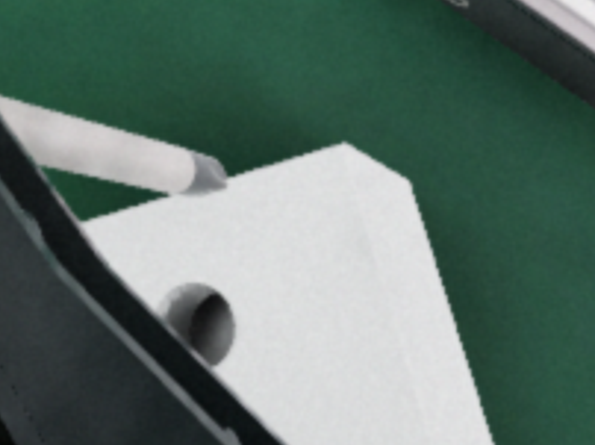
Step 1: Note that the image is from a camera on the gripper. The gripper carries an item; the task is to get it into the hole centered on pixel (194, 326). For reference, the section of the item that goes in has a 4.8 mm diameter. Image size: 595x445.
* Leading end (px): [223, 182]
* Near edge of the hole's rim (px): [234, 339]
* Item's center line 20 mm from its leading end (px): [149, 162]
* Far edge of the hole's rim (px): [154, 314]
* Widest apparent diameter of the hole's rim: 90 px
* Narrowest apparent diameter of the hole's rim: 81 px
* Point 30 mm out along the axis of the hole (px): [99, 310]
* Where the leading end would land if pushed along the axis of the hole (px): [295, 212]

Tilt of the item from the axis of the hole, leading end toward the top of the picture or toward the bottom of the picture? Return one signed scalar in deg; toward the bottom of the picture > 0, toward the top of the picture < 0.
-2

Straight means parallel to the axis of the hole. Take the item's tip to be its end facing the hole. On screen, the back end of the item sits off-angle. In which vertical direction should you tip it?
Up

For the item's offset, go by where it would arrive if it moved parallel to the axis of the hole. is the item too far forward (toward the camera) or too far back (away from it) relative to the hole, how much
too far forward, 9 mm

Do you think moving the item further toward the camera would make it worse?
Yes

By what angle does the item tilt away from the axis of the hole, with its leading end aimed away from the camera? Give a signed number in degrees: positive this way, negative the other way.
-2

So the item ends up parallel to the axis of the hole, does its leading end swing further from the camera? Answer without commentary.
Yes
